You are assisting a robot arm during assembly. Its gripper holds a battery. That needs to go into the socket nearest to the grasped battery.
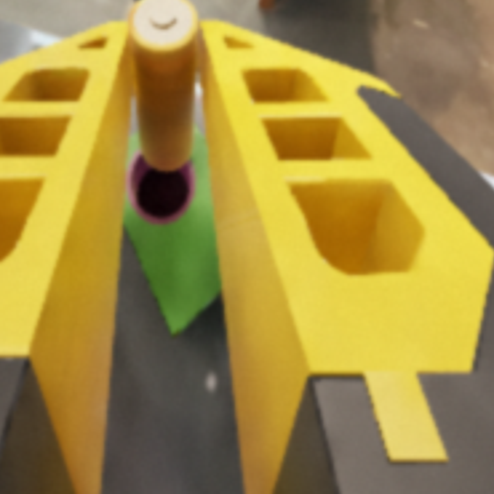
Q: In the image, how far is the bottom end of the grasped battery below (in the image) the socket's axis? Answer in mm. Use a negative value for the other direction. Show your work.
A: Bottom at [166, 141], socket at [160, 179]
Gap along the axis ≈ 2.0 mm
Pushed straight in, it lands at [166, 144]
Its miss has a component of 34.7 px up in the image
Scale that way ≈ 4.6 px/mm
Offset = 34.7 / 4.6 = 7.5 mm
Final answer: -7.5
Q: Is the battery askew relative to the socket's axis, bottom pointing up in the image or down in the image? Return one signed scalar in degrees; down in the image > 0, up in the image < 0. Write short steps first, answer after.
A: Bottom at [166, 141]
50 mm back along its center line: [162, 14]
If it were straight, that would be at [159, 57]
The difference has a component of 44.1 px up in the image
At about 5.08 px/mm, that's 44.1 / 5.08 = 8.7 mm
Its top leans asin(8.7 / 50) = 10° that way, so its bottom points down in the image
Final answer: 10
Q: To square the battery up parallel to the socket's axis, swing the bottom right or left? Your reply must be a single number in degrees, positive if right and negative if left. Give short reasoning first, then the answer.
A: Bottom at [166, 141]
50 mm back along its center line: [162, 14]
If it were straight, that would be at [159, 57]
The difference has a component of 3.3 px right
At about 5.28 px/mm, that's 3.3 / 5.28 = 0.6 mm
Its top leans asin(0.6 / 50) = 1° that way, so its bottom points left
Final answer: 1
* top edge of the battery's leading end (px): [166, 114]
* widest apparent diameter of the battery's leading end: 58 px
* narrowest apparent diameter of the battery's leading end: 54 px
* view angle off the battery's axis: 25°
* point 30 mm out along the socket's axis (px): [155, 142]
